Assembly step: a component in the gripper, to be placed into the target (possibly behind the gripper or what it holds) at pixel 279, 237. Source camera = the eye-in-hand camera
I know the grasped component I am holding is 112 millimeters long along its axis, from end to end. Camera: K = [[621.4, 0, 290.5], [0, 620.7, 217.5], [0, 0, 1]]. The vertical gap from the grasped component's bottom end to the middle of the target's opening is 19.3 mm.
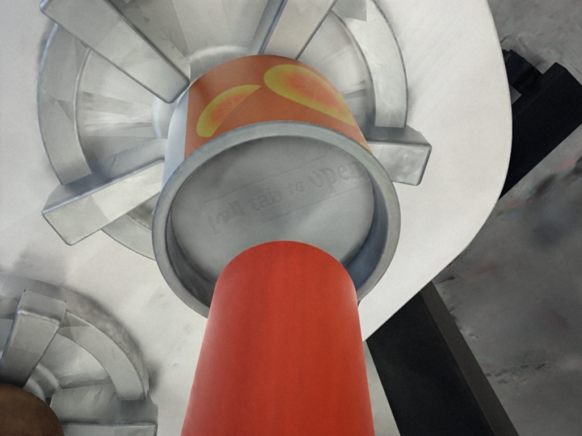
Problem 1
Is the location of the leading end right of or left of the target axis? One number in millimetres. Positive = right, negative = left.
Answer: -1.6
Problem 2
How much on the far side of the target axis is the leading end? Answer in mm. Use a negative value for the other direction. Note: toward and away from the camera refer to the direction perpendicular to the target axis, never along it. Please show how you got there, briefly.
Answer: Leading end at (285, 298), target at (279, 237)
Gap along the axis ≈ 19.3 mm
Pushed straight in, it lands at (275, 253)
Its miss has a component of 14.4 px away from the camera
Scale that way ≈ 3.07 px/mm
Offset = 14.4 / 3.07 = 4.7 mm
Answer: 4.7
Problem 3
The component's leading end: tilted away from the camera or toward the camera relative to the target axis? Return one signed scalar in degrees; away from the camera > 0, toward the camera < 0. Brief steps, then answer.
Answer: If it were straight, the component would be seen about 40° from end-on
It's seen about 35° from end-on
Its back end leans 40 - 35 = 5° toward the camera, so its leading end points away from the camera
Answer: 5
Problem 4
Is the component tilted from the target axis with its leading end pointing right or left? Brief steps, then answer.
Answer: Leading end at (285, 298)
30 mm back along its center line: (281, 386)
If it were straight, that would be at (304, 393)
The difference has a component of 21.2 px left
At about 4.99 px/mm, that's 21.2 / 4.99 = 4.2 mm
Its back end leans asin(4.2 / 30) = 8° that way, so its leading end points right
Answer: right
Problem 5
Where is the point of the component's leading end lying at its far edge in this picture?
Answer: (295, 353)
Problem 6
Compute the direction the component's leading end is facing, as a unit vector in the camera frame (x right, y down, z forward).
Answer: [0.02, -0.47, 0.88]
